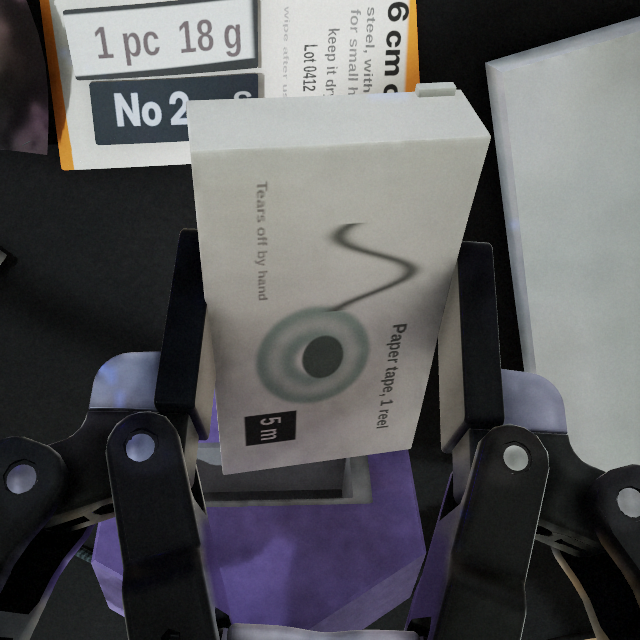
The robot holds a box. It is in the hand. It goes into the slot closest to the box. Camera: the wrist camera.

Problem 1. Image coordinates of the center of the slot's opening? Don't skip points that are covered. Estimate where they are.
(262, 472)
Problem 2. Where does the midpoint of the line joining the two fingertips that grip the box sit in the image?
(334, 248)
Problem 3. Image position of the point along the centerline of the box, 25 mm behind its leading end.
(318, 377)
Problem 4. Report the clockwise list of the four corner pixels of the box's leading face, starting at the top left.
(217, 424), (395, 401), (411, 449), (223, 476)
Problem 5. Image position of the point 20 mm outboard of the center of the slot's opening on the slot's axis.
(261, 431)
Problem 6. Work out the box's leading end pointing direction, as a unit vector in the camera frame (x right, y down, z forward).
[-0.05, 0.69, 0.72]
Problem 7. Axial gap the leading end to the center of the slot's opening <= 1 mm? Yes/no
No
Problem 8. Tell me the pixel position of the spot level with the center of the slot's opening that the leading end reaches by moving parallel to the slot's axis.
(310, 476)
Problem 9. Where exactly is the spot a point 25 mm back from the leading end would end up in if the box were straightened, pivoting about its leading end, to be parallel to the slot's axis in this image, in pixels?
(319, 375)
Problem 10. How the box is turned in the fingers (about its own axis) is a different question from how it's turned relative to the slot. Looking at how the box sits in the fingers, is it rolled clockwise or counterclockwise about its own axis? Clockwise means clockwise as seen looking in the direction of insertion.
Counterclockwise
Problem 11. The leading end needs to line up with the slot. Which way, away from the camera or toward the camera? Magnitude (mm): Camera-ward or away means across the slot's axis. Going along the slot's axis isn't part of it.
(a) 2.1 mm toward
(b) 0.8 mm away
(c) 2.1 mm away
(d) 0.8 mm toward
b
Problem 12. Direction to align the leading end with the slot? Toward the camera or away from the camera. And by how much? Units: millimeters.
0.8 mm away
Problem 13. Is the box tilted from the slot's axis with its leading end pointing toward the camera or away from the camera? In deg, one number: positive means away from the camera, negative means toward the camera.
1
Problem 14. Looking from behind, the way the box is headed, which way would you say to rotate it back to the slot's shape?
Clockwise.
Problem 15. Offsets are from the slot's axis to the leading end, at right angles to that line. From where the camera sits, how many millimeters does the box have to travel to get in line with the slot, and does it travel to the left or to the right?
13.7 mm, to the left
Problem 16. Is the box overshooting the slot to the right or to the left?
right
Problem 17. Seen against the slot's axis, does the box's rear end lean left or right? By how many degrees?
0°
